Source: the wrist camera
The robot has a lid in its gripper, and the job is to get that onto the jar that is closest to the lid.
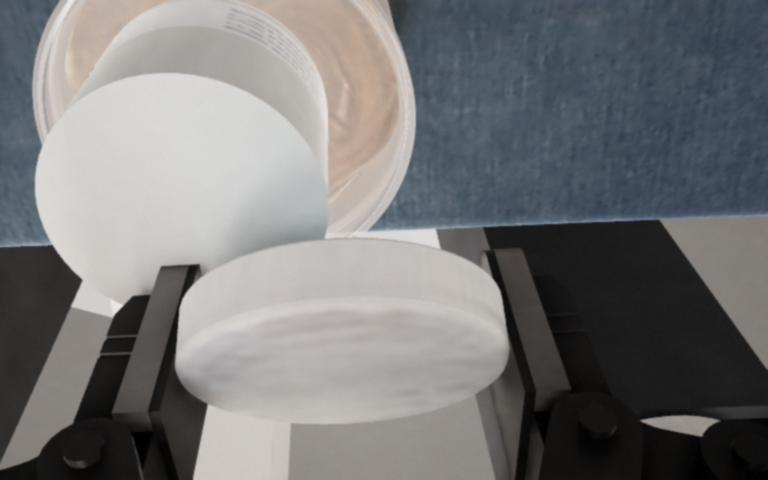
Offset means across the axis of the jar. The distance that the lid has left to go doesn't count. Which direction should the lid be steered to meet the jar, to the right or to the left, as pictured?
It should be steered to the left.
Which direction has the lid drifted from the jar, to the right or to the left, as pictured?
It has drifted to the right.
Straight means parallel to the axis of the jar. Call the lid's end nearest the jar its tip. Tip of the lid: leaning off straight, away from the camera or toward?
Toward
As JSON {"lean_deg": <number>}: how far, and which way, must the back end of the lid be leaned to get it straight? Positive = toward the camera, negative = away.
{"lean_deg": 27}
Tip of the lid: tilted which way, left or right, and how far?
5° to the left
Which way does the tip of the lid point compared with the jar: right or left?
Left
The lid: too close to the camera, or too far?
Too far
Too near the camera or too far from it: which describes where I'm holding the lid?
Too far from it.
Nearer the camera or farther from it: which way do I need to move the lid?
Nearer the camera.
